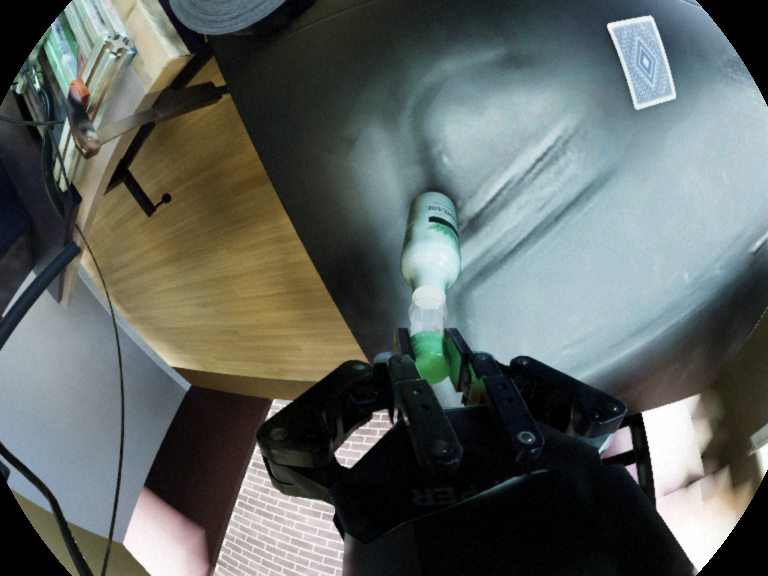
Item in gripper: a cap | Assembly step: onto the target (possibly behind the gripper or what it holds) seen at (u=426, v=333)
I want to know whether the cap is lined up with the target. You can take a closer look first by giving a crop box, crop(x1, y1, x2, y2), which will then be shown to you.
crop(370, 290, 480, 400)
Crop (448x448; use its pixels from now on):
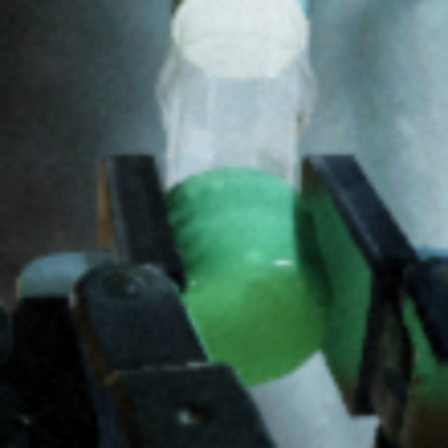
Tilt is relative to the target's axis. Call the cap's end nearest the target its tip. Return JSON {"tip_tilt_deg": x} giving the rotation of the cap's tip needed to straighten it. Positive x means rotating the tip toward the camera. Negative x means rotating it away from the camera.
{"tip_tilt_deg": 14}
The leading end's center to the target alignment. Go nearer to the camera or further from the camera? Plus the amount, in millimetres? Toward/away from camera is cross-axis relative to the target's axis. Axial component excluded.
Further, 0.3 mm
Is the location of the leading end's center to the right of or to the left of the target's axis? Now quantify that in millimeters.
Left, 0.2 mm
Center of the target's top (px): (230,178)
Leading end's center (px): (224,235)
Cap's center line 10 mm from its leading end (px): (235,281)
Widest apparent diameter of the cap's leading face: 175 px
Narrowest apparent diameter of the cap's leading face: 130 px
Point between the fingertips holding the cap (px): (223,214)
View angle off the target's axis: 51 degrees
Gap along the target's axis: 11.0 mm
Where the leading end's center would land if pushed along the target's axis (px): (228,176)
